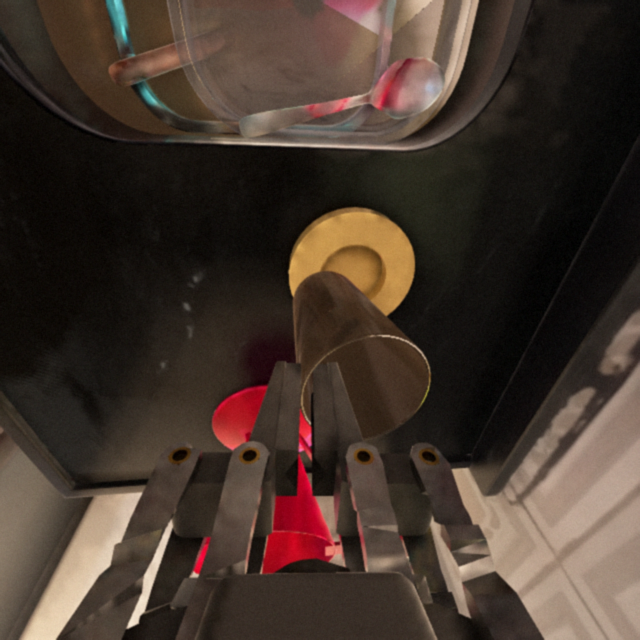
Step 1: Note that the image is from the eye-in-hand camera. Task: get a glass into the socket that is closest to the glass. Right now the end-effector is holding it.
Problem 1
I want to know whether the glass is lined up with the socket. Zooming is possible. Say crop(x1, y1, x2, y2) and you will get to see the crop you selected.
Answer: crop(170, 140, 490, 460)
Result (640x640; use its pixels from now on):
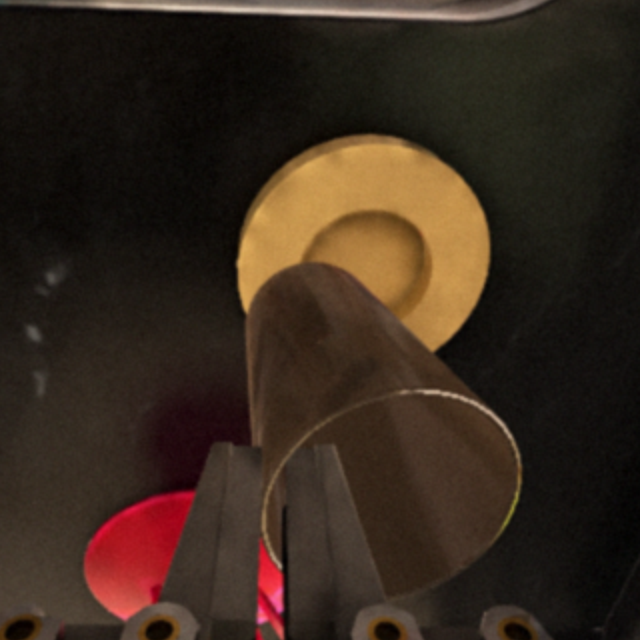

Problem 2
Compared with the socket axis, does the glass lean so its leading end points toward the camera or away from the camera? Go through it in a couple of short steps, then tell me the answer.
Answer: If it were straight, the glass would be seen about 31° from end-on
It's seen about 26° from end-on
Its rear end leans 31 - 26 = 5° toward the camera, so its leading end points away from the camera
=> Away

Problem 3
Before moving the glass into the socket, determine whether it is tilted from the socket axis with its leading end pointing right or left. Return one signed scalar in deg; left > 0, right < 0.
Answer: 6

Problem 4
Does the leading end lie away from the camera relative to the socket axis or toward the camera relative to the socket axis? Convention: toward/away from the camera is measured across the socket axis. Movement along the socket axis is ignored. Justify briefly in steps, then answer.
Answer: Leading end at [308, 321], socket at [365, 275]
Gap along the axis ≈ 4.8 mm
Pushed straight in, it lands at [307, 315]
Its miss has a component of 20.9 px away from the camera
Scale that way ≈ 2.18 px/mm
Offset = 20.9 / 2.18 = 9.6 mm
=> Away

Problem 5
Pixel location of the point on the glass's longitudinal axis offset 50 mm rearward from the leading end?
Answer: [336, 382]

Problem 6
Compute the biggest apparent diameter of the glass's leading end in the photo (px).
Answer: 126 px

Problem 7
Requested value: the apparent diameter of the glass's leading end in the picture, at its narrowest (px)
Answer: 113 px

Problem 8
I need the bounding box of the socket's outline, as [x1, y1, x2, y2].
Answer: [297, 209, 432, 333]

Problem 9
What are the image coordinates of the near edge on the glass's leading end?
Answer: [288, 265]

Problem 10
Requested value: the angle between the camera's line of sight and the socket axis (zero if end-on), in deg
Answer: 28°

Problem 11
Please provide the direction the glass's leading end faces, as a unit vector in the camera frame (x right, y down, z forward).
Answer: [-0.17, -0.45, 0.88]

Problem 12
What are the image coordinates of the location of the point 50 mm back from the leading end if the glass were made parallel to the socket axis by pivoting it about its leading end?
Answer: [324, 396]

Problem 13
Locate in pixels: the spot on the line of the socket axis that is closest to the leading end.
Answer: [367, 280]
